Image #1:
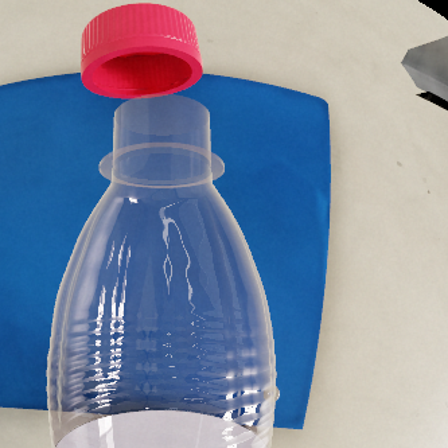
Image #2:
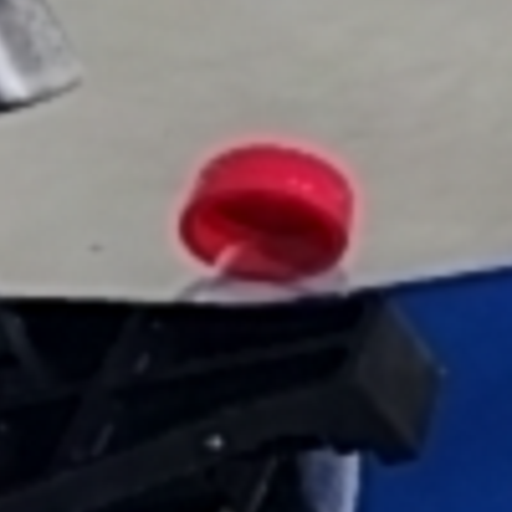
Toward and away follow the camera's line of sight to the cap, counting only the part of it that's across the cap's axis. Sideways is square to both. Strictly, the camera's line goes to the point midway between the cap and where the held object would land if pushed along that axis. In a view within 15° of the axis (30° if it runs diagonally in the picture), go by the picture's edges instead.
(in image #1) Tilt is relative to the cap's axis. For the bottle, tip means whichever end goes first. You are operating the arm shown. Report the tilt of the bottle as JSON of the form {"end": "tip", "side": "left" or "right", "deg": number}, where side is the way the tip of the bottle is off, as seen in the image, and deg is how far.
{"end": "tip", "side": "right", "deg": 4}

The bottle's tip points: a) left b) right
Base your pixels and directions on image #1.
b

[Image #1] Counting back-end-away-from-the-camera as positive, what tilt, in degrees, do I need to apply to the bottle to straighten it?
6 degrees

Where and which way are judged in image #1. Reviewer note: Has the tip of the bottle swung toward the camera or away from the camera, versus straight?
The tip has swung 6° away from the camera.

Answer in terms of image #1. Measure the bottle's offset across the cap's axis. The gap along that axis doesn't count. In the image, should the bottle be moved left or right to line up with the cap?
Left

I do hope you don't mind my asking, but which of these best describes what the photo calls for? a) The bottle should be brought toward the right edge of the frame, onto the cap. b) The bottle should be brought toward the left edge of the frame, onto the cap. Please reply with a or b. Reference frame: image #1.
b

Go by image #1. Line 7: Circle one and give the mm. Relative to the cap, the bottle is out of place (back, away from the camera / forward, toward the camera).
Back, away from the camera, 4 mm

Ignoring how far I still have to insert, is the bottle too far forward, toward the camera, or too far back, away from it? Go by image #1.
It's too far back.
